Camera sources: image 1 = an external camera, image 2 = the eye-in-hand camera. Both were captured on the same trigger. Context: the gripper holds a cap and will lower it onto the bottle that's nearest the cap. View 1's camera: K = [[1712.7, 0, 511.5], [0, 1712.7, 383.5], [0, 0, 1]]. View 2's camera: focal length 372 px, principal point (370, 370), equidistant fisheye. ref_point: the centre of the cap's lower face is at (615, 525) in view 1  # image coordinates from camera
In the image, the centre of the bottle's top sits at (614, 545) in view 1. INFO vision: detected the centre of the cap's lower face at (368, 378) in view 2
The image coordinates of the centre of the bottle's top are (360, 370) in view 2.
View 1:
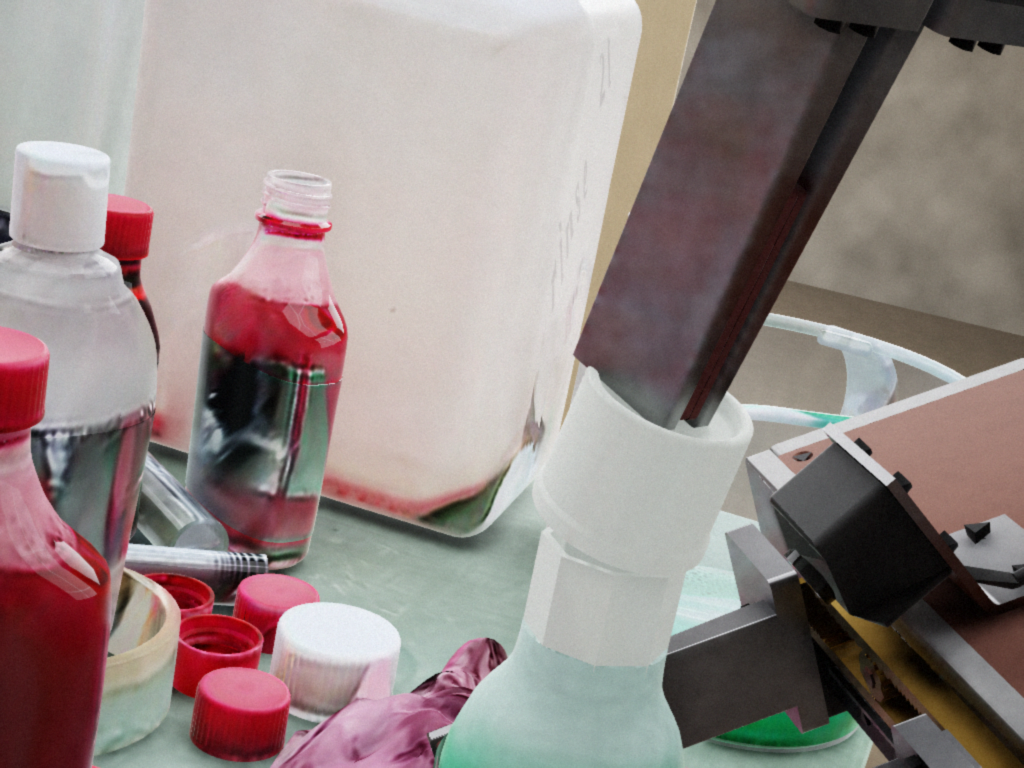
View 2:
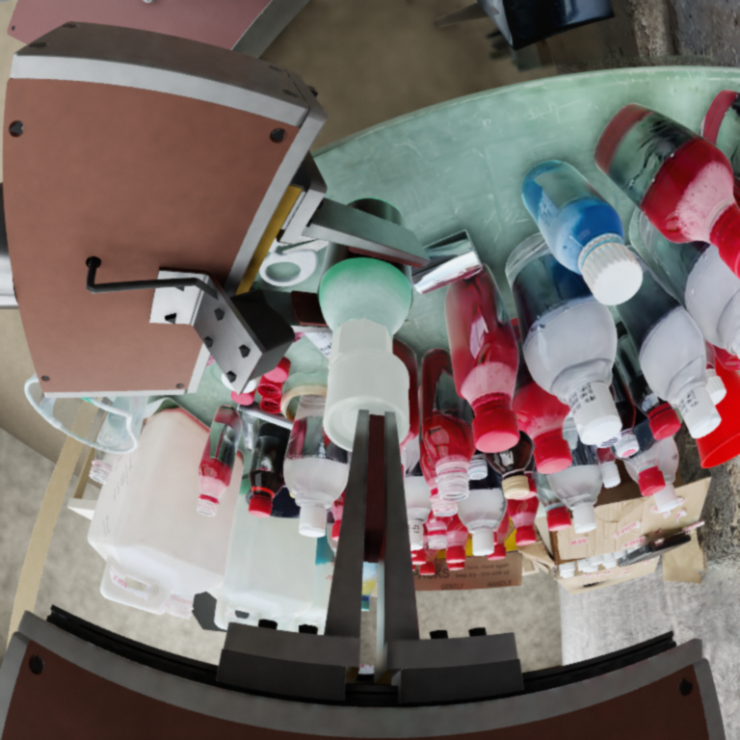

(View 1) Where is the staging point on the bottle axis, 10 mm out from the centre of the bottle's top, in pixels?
(626, 492)

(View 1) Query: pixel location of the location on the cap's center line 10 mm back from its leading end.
(636, 476)

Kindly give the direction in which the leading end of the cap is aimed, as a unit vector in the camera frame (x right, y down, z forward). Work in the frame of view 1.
[-0.33, 0.85, 0.42]

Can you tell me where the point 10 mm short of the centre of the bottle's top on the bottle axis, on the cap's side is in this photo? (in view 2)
(359, 390)

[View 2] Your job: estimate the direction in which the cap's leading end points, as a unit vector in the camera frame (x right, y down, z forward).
[0.03, -0.62, 0.78]

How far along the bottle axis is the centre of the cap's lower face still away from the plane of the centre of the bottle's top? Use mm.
5.3 mm

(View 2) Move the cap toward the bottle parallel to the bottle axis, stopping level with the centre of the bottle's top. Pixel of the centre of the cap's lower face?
(369, 367)

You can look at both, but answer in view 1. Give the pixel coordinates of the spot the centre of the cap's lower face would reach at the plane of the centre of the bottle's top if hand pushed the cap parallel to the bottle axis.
(609, 553)

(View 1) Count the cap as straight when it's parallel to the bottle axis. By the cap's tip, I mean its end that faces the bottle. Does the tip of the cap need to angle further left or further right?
Further right

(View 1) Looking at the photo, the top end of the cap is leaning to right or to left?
right

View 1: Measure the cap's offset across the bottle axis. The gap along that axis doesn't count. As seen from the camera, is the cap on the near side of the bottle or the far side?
near

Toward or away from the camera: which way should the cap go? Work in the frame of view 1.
Away from the camera

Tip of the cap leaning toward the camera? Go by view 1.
No

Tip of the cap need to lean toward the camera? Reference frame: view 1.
Yes

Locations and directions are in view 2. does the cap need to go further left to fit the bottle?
yes
